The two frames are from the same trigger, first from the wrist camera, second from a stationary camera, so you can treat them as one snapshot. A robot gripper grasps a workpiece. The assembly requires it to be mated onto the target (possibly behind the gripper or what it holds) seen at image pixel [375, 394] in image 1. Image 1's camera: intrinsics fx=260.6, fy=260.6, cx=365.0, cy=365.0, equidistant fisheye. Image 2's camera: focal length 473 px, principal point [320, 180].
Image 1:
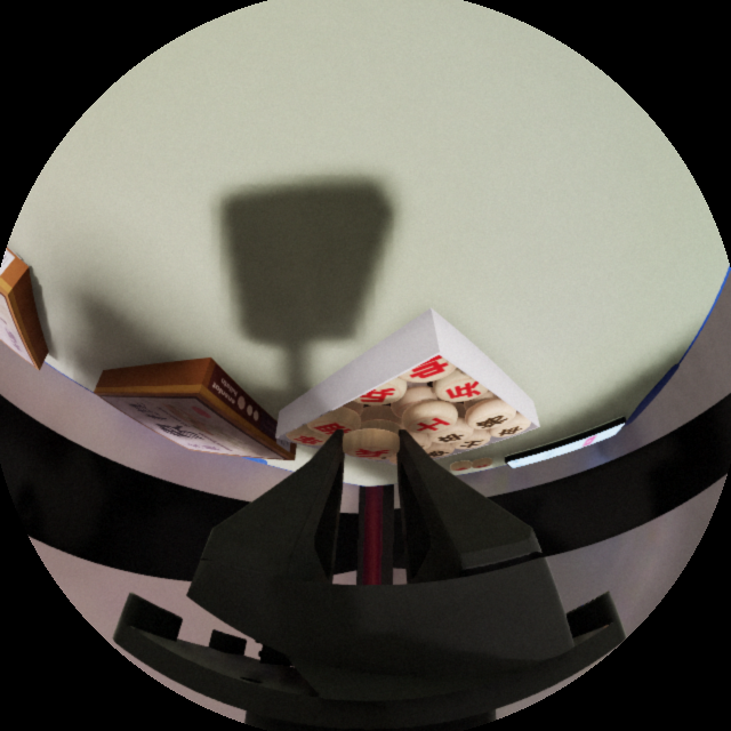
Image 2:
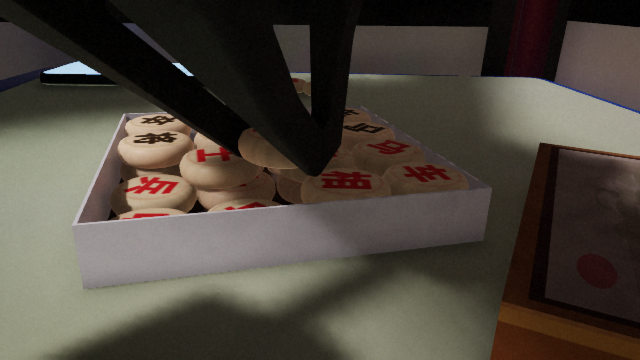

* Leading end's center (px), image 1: [370, 435]
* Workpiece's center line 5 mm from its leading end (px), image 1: [370, 446]
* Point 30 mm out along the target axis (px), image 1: [375, 466]
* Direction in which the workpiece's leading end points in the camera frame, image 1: [0.01, -0.85, 0.53]
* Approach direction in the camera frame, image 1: [0.01, -0.84, 0.55]
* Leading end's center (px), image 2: [283, 157]
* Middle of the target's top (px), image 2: [248, 213]
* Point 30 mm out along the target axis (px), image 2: [244, 110]
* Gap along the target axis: 13.3 mm
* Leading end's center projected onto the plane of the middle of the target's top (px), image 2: [283, 198]
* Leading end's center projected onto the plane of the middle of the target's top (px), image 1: [371, 408]
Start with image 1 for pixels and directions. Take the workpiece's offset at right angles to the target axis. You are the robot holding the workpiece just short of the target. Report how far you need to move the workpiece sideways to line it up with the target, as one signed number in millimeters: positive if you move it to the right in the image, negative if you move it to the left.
+2.0 mm
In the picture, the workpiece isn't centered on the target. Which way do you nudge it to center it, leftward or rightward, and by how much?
Rightward, 2.0 mm
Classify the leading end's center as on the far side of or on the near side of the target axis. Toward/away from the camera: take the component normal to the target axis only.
Far side
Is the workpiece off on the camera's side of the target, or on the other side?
the other side
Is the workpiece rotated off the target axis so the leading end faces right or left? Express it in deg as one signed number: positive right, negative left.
0
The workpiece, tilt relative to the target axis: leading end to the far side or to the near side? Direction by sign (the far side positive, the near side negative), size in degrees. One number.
-1
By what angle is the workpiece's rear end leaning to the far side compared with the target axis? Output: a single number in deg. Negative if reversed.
1
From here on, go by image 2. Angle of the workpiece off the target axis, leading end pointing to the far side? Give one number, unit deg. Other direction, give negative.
-1
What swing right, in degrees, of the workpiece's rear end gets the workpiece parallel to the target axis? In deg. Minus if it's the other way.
-1
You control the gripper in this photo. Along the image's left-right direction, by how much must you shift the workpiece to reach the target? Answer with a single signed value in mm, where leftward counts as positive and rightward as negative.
+10.7 mm
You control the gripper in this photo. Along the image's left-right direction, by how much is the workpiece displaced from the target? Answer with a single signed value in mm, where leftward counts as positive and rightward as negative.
-10.7 mm
